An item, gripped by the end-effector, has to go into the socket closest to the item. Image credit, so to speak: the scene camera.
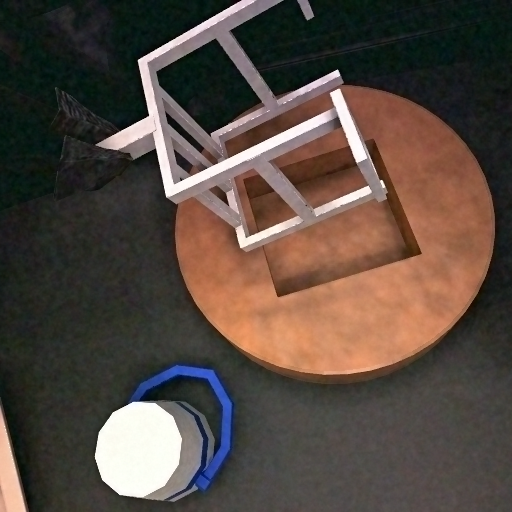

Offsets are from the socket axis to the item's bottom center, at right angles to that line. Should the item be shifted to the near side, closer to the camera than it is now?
Yes
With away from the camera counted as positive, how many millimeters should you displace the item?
-13.4 mm
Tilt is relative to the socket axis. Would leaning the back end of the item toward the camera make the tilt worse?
Yes
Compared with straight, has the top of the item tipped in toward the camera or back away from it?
It has tipped 2.1 degrees in toward the camera.
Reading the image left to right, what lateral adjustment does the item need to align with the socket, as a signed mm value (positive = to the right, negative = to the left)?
+13.7 mm
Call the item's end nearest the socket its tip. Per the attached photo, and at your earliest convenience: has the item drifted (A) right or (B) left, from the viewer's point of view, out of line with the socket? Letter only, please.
B
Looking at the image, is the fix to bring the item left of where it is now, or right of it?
The fix is to bring it right.
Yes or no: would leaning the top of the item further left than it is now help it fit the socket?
no
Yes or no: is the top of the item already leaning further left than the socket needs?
yes
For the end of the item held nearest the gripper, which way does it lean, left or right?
left
